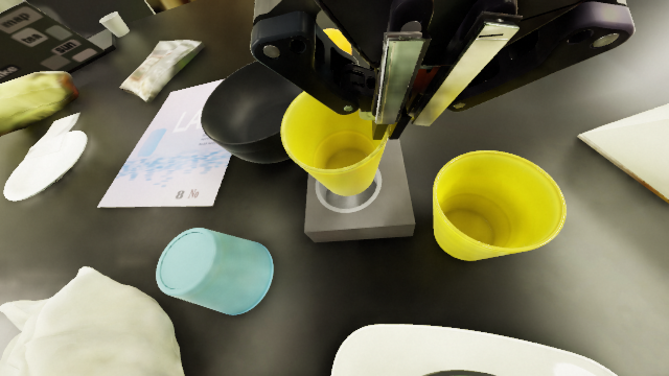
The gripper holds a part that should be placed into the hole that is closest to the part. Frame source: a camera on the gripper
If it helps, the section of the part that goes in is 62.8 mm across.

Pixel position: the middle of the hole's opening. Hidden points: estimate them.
(347, 181)
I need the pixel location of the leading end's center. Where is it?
(348, 171)
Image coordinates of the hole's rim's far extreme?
(340, 159)
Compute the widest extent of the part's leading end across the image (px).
53 px
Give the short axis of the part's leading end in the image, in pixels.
48 px
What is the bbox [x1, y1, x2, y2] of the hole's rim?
[319, 158, 377, 208]
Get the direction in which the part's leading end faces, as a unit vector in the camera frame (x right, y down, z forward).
[0.18, 0.35, 0.92]
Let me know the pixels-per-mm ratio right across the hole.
0.9
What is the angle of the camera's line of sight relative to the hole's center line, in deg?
33 degrees
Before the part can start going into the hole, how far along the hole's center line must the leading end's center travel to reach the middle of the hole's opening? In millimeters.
14 mm
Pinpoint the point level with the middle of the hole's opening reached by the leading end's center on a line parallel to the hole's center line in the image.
(350, 178)
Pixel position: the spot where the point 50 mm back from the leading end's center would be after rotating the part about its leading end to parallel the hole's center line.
(338, 138)
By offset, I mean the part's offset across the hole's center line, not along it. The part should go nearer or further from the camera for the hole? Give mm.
Nearer, 3 mm.
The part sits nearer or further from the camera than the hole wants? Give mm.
Further, 3 mm.
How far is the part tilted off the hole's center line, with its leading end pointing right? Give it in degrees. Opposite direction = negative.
0
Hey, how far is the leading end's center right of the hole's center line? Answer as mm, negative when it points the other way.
+4
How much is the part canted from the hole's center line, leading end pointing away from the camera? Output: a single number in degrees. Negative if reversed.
+9
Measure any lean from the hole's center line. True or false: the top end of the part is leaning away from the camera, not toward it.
False
